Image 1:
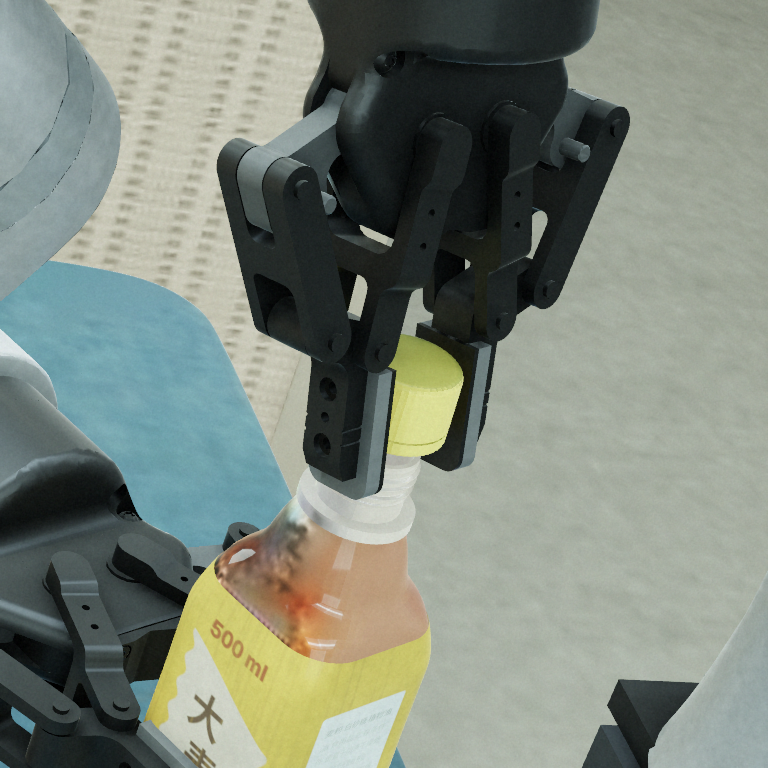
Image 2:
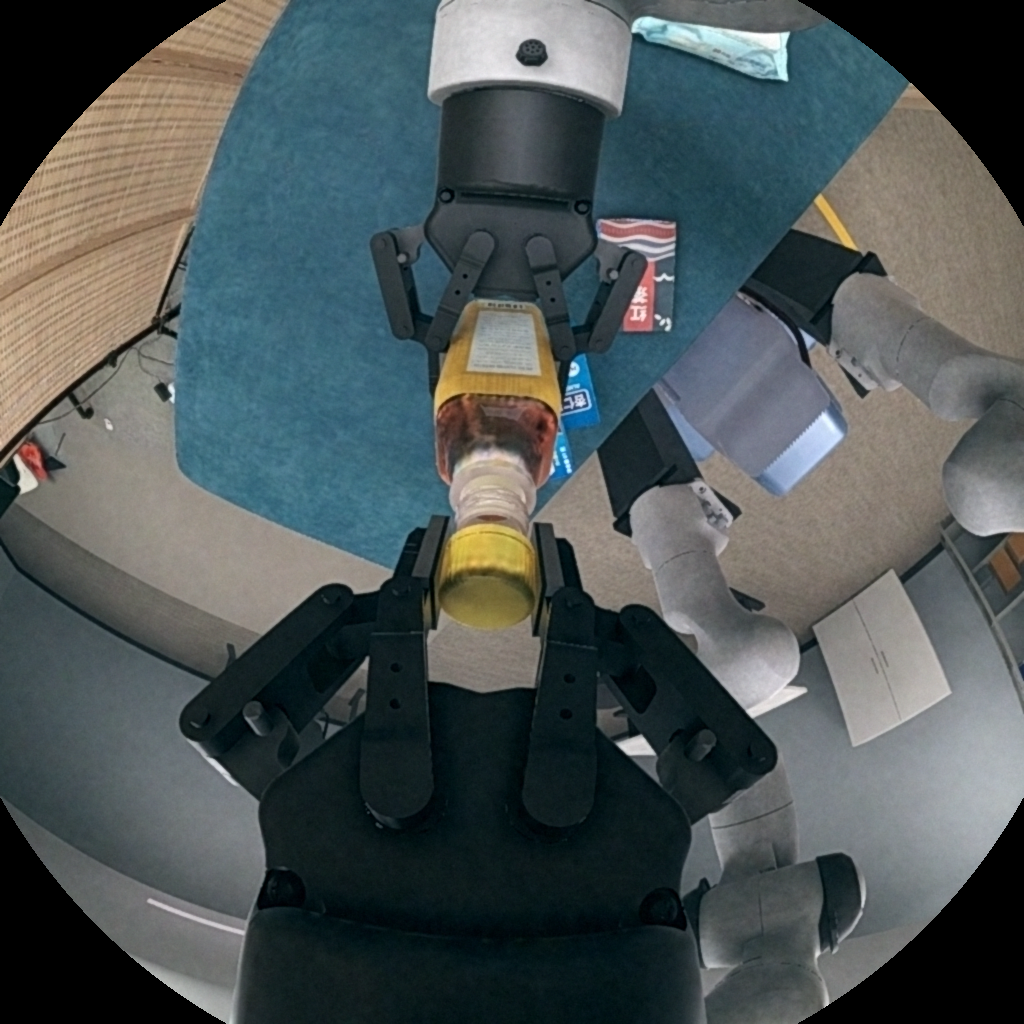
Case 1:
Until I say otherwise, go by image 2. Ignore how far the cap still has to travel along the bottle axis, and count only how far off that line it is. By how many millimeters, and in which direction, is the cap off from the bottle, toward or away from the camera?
2.0 mm away from the camera

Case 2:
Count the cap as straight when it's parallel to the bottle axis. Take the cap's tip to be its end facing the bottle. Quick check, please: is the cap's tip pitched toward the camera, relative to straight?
No
